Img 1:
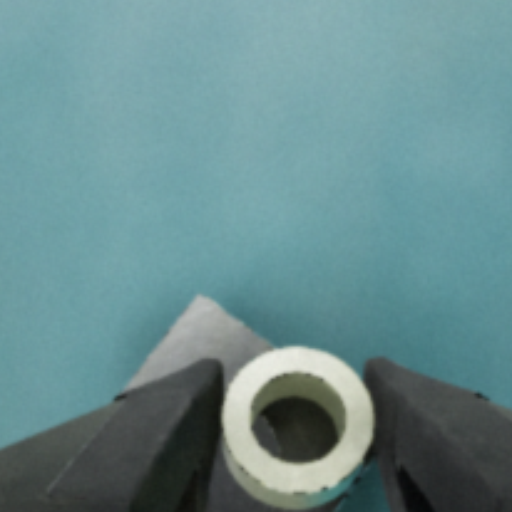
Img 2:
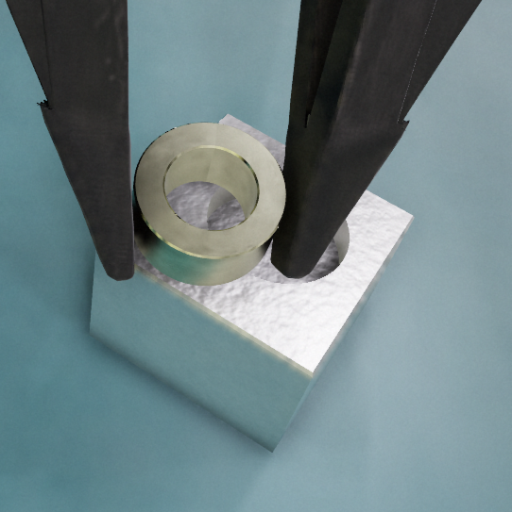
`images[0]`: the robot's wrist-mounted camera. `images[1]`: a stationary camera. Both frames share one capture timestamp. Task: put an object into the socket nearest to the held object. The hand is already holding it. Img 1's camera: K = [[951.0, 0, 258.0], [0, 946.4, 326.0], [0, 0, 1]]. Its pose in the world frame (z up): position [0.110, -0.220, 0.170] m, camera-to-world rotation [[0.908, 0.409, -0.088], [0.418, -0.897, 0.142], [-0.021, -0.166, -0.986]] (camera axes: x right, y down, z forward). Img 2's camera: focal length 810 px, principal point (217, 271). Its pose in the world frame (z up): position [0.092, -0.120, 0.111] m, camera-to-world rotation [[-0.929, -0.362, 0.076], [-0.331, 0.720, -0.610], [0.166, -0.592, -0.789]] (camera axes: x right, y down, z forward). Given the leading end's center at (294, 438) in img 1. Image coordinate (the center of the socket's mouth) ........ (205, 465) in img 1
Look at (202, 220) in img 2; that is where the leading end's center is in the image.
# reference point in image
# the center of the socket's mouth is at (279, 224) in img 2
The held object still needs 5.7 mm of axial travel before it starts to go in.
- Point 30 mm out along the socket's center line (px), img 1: (189, 460)
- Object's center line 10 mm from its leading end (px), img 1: (297, 420)
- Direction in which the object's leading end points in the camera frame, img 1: [-0.02, 0.39, 0.92]
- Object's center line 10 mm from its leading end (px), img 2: (209, 193)
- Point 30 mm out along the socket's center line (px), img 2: (321, 103)
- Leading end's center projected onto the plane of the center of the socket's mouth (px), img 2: (197, 240)
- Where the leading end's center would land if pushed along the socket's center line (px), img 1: (293, 439)

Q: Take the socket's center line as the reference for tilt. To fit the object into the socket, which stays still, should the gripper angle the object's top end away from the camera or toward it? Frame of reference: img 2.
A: Angle the top end 14 degrees away from the camera.

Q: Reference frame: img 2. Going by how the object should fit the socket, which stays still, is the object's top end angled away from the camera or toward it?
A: The top end is angled 14 degrees toward the camera.

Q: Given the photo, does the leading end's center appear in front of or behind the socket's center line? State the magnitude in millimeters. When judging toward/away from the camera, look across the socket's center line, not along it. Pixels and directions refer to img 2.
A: In front, 9.3 mm

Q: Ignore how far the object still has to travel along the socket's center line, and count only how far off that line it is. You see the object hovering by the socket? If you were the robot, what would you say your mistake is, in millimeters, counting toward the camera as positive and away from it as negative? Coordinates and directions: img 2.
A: +9.3 mm

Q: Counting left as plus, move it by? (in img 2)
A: -13.5 mm
